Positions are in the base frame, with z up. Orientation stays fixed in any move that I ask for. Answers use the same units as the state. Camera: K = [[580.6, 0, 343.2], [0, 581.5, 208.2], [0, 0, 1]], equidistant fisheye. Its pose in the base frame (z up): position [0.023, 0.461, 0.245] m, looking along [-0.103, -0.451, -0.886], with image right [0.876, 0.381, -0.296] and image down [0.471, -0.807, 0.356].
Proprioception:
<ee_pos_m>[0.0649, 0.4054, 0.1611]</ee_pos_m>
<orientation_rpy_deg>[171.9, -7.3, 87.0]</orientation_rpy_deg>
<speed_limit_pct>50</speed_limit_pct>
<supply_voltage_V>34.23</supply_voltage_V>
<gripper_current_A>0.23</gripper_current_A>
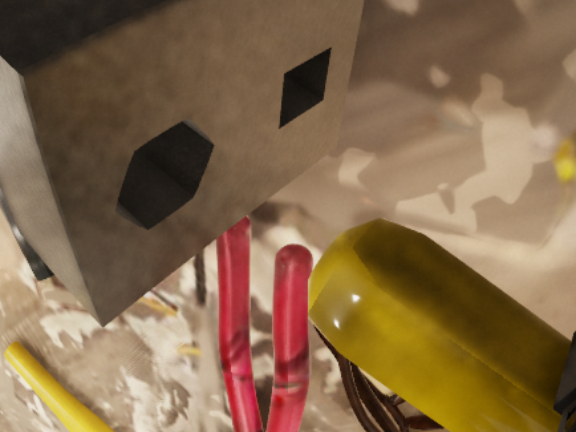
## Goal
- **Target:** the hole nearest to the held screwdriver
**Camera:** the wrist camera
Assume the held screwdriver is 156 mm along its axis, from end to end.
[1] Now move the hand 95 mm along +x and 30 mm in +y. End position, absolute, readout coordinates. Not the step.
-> [0.1599, 0.4354, 0.1611]
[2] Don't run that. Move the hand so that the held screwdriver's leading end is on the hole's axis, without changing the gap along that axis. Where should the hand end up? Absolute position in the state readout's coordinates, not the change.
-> [0.0652, 0.3957, 0.1599]
